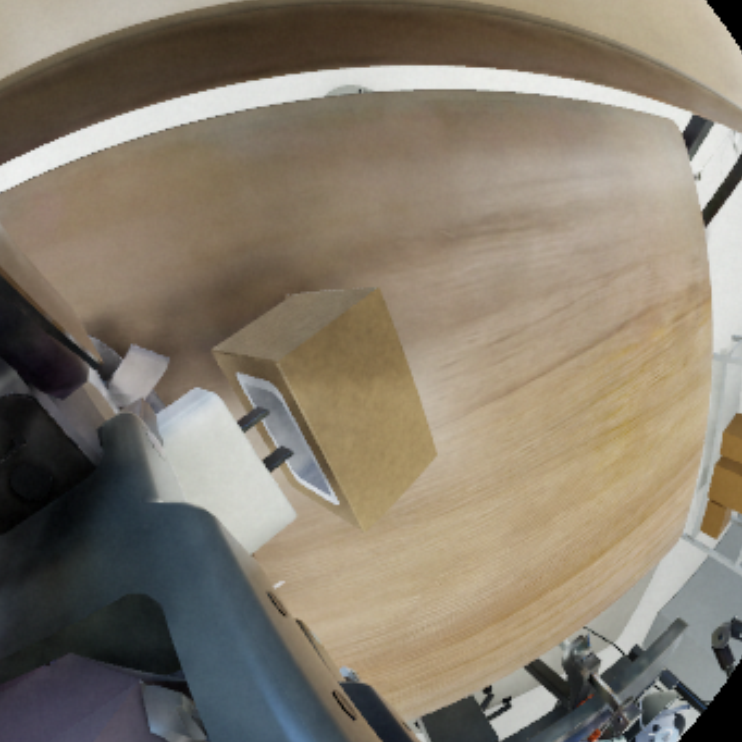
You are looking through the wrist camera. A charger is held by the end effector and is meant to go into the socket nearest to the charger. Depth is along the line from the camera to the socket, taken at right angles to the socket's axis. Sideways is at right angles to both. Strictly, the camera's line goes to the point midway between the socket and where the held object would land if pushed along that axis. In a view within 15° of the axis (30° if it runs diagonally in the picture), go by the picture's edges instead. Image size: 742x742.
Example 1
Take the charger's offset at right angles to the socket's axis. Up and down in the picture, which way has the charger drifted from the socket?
Up
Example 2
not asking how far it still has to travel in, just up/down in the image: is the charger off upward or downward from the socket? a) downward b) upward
b
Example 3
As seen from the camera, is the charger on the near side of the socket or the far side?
near
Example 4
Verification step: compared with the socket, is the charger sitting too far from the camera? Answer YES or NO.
NO
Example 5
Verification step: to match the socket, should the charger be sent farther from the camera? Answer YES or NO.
YES
